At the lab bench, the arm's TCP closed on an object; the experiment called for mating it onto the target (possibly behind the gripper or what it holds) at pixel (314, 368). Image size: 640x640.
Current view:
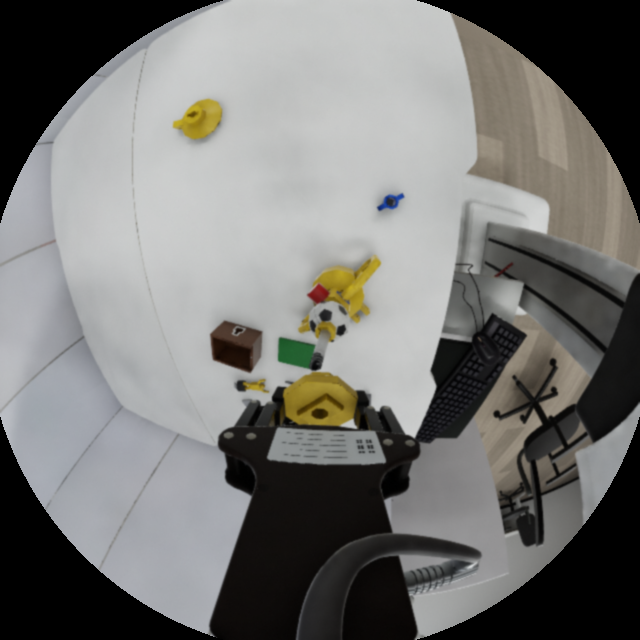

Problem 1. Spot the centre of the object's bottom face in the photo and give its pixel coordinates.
[320, 386]

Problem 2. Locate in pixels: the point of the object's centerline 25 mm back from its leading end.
[319, 412]

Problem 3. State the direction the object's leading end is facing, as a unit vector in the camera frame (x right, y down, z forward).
[0.02, -0.46, 0.89]

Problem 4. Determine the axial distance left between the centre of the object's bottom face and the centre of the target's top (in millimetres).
16.7 mm

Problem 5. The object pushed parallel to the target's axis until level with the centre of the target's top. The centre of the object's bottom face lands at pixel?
[324, 371]

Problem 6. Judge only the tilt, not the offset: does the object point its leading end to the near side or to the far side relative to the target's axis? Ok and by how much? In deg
far side, 2°

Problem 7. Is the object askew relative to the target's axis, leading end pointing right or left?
left

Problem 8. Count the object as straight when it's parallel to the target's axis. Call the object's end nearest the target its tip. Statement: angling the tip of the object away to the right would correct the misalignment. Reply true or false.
true
